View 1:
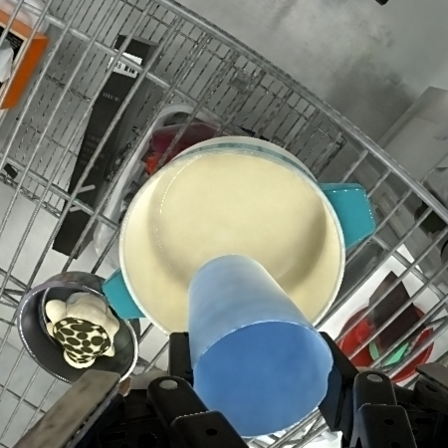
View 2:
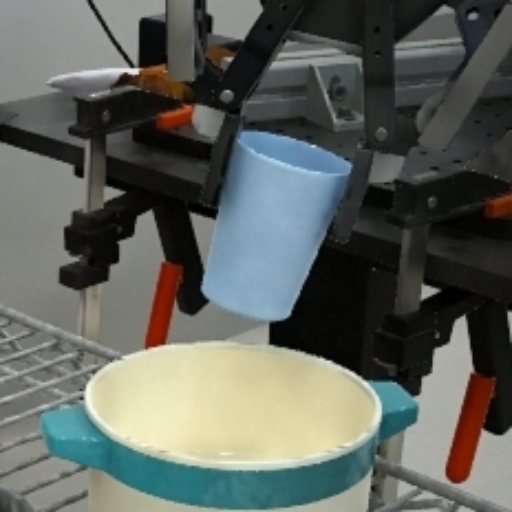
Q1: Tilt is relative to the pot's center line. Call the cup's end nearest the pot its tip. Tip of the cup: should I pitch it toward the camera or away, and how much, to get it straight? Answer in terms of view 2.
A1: Away, 2°
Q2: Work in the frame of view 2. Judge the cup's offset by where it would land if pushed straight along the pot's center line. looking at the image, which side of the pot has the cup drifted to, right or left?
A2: right
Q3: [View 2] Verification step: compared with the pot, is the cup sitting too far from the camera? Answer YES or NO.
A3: YES
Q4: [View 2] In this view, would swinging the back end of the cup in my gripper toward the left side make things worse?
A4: No
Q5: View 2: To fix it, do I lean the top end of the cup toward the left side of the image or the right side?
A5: Left side
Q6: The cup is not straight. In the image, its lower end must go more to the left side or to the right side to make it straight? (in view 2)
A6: right
